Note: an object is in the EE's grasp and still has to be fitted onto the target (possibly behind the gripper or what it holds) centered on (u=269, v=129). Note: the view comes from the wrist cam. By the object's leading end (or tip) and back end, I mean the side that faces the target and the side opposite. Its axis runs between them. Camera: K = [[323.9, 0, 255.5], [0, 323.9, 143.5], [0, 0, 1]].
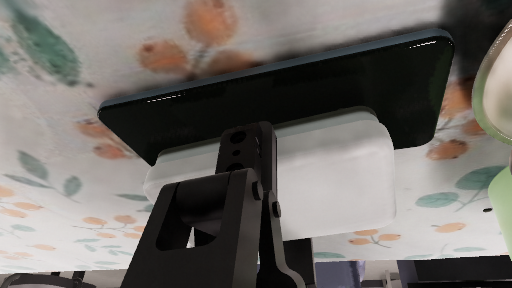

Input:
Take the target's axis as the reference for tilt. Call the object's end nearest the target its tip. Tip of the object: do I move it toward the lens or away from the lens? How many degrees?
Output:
Toward the lens, 12°

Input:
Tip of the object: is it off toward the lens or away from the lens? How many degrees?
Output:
Away from the lens, 12°

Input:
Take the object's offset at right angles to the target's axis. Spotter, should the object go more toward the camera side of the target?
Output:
Yes

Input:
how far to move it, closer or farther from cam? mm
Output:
closer, 10.8 mm

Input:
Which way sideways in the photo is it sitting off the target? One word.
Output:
right

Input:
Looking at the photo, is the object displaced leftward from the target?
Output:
No

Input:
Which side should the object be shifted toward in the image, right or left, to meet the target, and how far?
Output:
Left, 1.4 mm
